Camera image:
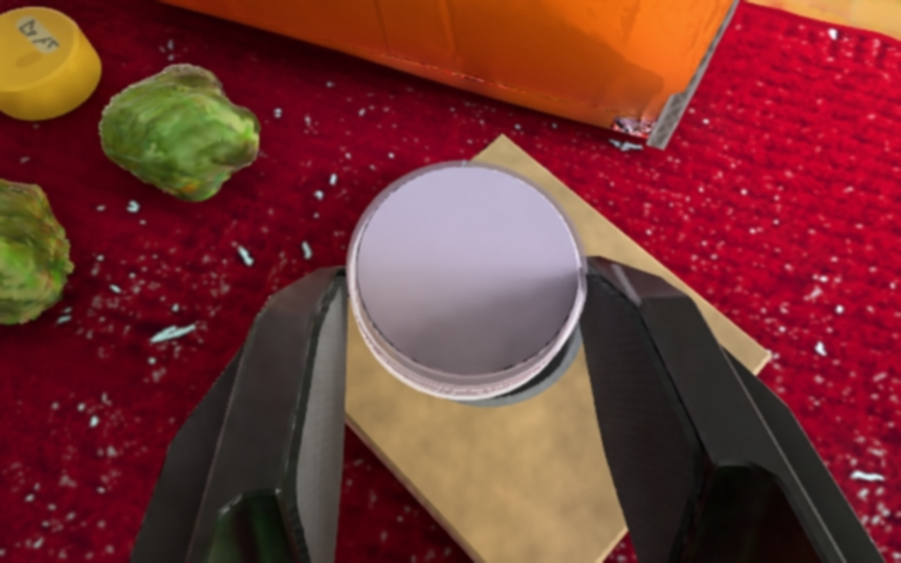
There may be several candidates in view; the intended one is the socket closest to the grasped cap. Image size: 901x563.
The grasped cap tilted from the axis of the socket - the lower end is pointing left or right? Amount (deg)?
1° left

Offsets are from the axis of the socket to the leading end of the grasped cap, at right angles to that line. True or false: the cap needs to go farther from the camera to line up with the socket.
True

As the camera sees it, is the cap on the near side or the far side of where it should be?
the near side

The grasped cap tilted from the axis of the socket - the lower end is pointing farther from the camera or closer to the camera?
farther

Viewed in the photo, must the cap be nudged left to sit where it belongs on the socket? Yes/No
No
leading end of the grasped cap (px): [463, 292]
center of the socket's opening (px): [485, 306]
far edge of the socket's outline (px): [498, 225]
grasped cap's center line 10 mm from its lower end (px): [466, 272]
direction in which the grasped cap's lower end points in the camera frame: [-0.04, 0.34, 0.94]
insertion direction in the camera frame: [-0.03, 0.39, 0.92]
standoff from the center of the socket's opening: 28.2 mm
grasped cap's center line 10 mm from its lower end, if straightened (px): [465, 268]
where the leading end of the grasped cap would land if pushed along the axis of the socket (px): [457, 341]
